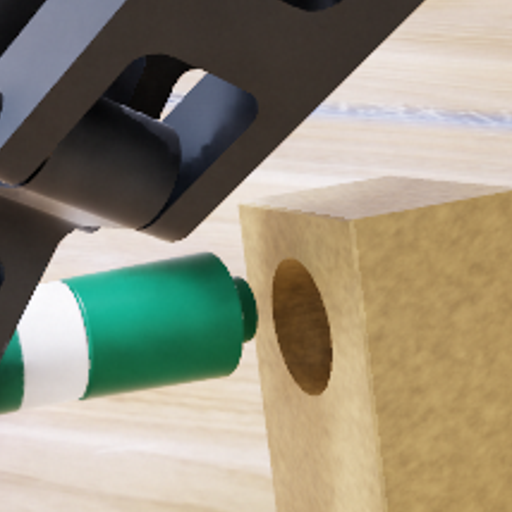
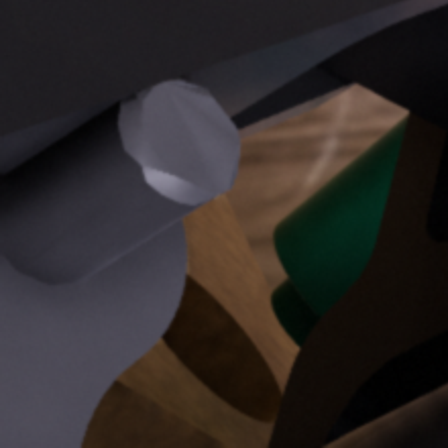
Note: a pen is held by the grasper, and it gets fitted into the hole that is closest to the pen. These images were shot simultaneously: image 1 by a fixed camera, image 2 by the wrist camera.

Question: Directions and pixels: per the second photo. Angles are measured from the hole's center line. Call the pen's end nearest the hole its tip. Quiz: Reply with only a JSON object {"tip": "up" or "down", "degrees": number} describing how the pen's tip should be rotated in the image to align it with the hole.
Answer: {"tip": "up", "degrees": 2}
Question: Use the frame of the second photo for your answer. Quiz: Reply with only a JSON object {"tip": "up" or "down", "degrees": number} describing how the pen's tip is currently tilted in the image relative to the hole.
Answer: {"tip": "down", "degrees": 2}
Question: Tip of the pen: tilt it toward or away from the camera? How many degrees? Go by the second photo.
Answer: Toward, 5°
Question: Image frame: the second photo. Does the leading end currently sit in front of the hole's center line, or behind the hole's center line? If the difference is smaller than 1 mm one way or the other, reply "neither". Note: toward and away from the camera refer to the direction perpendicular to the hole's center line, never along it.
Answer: neither
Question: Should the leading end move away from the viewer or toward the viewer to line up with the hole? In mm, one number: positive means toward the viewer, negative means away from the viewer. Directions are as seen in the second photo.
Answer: 0.6
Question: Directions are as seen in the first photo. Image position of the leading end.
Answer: x=243, y=308
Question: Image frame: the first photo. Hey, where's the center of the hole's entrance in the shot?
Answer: x=300, y=326
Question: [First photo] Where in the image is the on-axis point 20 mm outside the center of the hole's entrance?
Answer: x=172, y=354
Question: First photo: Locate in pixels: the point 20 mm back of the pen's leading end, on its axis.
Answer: x=117, y=331
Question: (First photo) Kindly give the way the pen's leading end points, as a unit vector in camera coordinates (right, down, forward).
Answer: [0.86, -0.12, 0.49]
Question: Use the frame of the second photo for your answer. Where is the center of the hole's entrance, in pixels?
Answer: x=206, y=335
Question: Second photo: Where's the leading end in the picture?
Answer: x=307, y=331
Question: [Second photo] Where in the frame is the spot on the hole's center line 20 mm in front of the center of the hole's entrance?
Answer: x=376, y=190
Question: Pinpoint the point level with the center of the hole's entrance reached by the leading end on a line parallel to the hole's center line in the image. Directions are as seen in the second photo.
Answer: x=249, y=380
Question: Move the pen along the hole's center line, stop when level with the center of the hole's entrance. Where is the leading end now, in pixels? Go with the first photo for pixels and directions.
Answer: x=284, y=300
